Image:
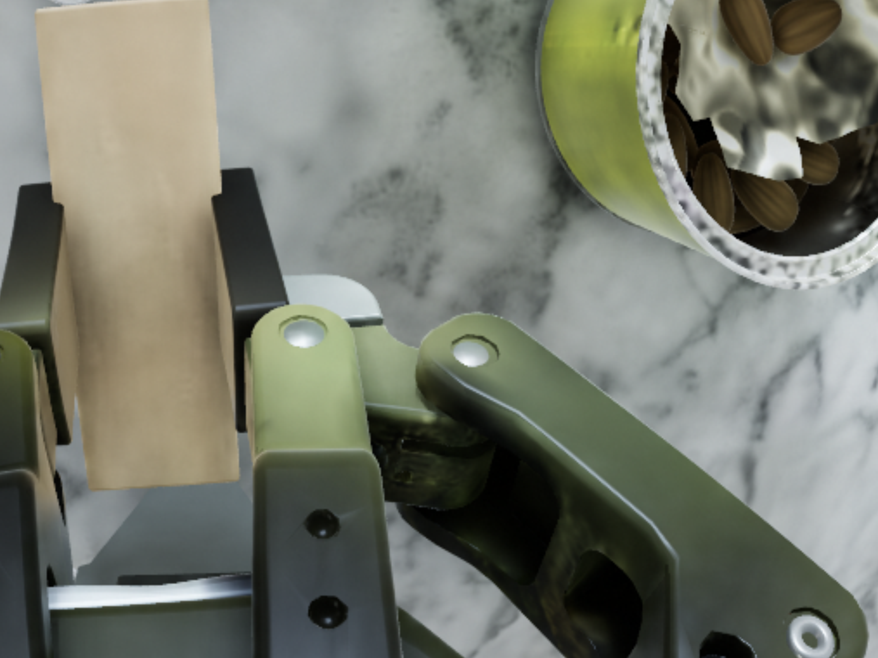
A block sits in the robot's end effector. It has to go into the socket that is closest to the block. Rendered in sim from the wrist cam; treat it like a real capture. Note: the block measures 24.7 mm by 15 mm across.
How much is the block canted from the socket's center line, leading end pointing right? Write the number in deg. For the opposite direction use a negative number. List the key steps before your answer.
Leading end at (164, 467)
50 mm back along its center line: (137, 171)
If it were straight, that would be at (144, 168)
The difference has a component of 7.2 px left
At about 6.55 px/mm, that's 7.2 / 6.55 = 1.1 mm
Its rear end leans asin(1.1 / 50) = 1° that way, so its leading end points right
=> 1

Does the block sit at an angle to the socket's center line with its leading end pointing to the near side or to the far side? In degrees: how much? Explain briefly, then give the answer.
If it were straight, the block would be seen about 65° from end-on
It's seen about 63° from end-on
Its rear end leans 65 - 63 = 2° to the near side, so its leading end points to the far side
=> Far side, 2 deg

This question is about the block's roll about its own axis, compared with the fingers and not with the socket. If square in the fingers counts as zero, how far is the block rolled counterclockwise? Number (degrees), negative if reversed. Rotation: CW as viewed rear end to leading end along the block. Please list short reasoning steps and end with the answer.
Across its leading end, its midline runs from (92, 472) to (237, 461)
Square in the fingers, that would run from (91, 472) to (237, 461)
So it's rolled about 1° clockwise
=> -1

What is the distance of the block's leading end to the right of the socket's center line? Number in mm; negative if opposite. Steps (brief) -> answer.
Leading end at (164, 467), socket at (188, 599)
Gap along the axis ≈ 27.0 mm
Pushed straight in, it lands at (173, 601)
Its miss has a component of 14.7 px left
Scale that way ≈ 5.52 px/mm
Offset = 14.7 / 5.52 = 2.7 mm
=> -2.7

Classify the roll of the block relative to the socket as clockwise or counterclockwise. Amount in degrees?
Counterclockwise, 3 deg

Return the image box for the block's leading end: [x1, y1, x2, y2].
[88, 442, 240, 493]

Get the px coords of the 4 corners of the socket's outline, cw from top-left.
(118, 575), (262, 571), (266, 624), (108, 627)

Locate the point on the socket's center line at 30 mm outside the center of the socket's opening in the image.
(179, 449)

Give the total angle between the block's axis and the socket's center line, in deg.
3 deg
